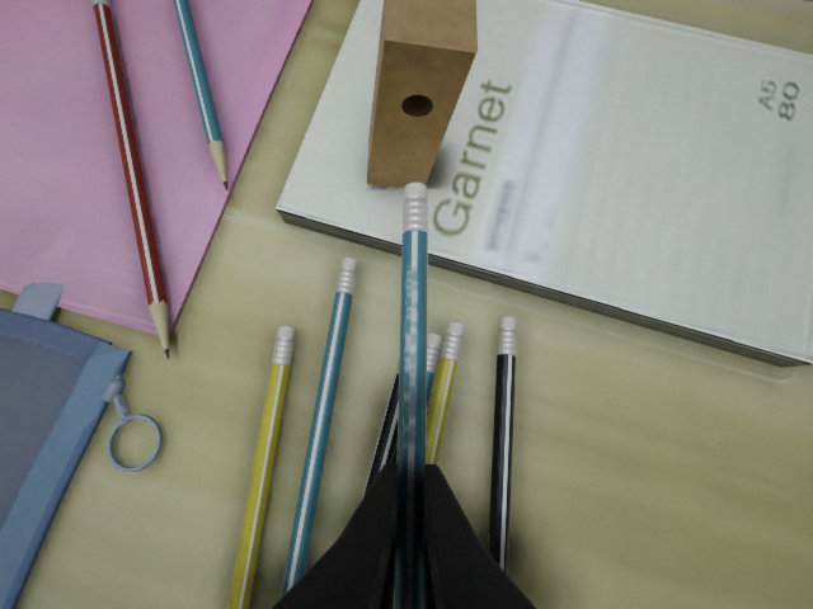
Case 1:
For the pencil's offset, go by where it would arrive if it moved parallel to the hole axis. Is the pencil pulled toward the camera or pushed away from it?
pushed

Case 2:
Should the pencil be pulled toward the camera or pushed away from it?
pulled

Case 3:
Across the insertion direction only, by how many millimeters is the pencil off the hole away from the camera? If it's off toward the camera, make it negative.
+6.6 mm
